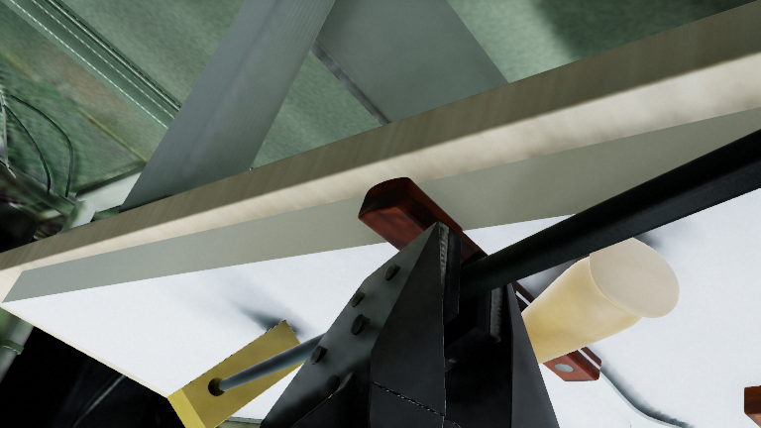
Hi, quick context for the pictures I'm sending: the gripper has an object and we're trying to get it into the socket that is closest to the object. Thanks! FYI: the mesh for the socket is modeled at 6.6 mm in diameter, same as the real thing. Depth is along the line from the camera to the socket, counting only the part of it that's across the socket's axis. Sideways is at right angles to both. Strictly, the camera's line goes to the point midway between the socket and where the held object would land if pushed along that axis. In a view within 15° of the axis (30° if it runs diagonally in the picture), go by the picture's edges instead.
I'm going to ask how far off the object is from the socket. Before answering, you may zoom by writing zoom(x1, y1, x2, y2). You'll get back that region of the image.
zoom(160, 328, 260, 428)
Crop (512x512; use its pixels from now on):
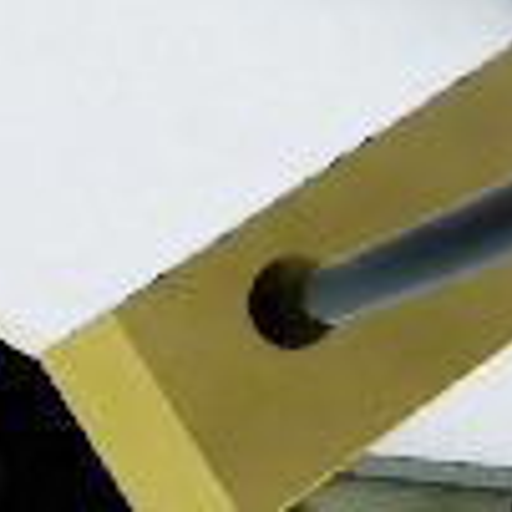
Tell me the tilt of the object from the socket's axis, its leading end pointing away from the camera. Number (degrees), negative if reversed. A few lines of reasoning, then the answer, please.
If it were straight, the object would be seen about 18° from end-on
It's seen about 22° from end-on
Its tail end leans 22 - 18 = 4° further from the camera, so its leading end points nearer to the camera
Final answer: -4
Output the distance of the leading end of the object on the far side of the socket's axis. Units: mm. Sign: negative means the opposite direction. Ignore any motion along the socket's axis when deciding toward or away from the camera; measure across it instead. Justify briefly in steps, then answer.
Leading end at (326, 296), socket at (294, 302)
Gap along the axis ≈ 13.9 mm
Pushed straight in, it lands at (270, 325)
Its miss has a component of 31.3 px nearer to the camera
Scale that way ≈ 14.22 px/mm
Offset = 31.3 / 14.22 = 2.2 mm
Final answer: -2.2
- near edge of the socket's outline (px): (252, 324)
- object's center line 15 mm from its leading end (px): (409, 260)
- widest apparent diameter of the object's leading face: 59 px
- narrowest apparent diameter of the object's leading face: 55 px
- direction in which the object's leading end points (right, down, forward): [-0.53, 0.34, 0.78]
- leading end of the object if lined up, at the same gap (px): (350, 271)
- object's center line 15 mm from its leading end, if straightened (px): (392, 261)
